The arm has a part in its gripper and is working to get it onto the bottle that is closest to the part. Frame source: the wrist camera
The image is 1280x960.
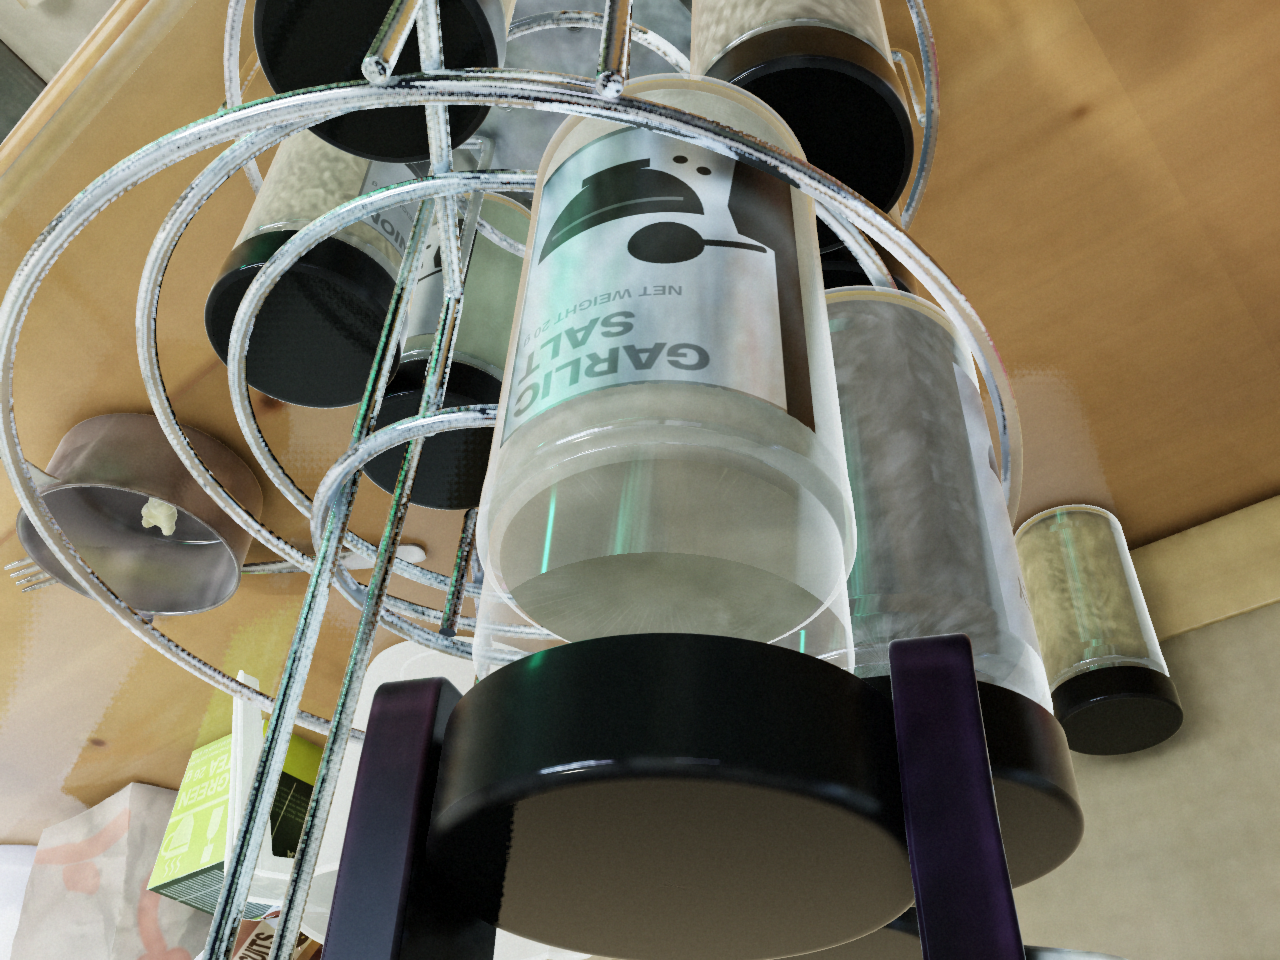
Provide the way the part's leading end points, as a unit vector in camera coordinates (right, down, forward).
[0.04, -0.75, 0.66]
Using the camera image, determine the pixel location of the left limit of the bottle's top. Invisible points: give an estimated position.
(498, 568)
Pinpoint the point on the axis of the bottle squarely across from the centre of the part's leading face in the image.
(657, 768)
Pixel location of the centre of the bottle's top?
(664, 573)
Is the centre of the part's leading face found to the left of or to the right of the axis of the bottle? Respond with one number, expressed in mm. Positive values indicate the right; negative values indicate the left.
2
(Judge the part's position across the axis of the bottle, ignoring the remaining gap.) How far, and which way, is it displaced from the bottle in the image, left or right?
2 mm right
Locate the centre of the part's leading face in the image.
(677, 759)
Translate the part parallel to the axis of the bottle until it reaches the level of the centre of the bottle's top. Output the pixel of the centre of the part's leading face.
(681, 562)
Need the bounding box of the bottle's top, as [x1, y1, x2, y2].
[499, 460, 831, 662]
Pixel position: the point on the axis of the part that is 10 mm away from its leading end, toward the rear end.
(674, 859)
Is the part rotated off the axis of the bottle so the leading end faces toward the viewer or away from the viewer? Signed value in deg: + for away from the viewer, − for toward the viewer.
0
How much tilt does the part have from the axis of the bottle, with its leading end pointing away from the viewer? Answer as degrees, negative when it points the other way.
0
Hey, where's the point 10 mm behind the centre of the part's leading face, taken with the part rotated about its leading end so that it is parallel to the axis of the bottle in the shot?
(674, 859)
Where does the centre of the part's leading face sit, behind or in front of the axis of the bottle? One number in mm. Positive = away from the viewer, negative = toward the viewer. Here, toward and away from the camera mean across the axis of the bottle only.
-2
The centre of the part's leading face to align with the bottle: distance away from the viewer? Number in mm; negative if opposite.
2
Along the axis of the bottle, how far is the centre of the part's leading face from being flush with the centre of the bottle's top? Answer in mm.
24 mm
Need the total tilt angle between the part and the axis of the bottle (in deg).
0°
